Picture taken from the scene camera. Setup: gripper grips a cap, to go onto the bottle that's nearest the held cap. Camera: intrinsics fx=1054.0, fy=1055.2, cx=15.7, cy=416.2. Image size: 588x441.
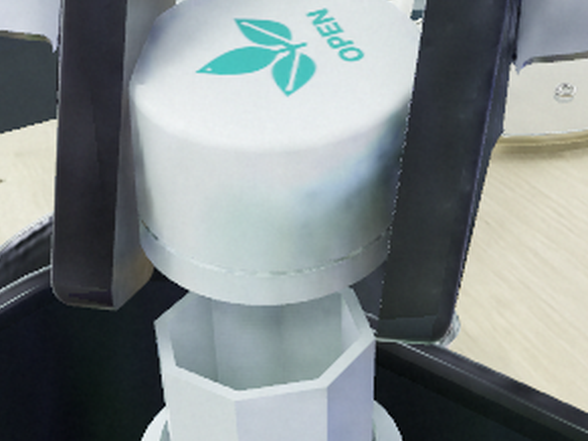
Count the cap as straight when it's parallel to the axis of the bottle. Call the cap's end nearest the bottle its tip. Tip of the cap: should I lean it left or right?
Right.

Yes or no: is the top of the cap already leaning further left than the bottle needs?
no

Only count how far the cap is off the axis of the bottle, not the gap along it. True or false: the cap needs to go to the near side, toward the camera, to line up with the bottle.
True

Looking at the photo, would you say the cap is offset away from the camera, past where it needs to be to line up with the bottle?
Yes

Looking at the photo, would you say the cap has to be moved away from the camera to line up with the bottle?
No

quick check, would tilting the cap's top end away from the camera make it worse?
no

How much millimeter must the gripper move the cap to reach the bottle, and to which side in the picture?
1 mm to the left
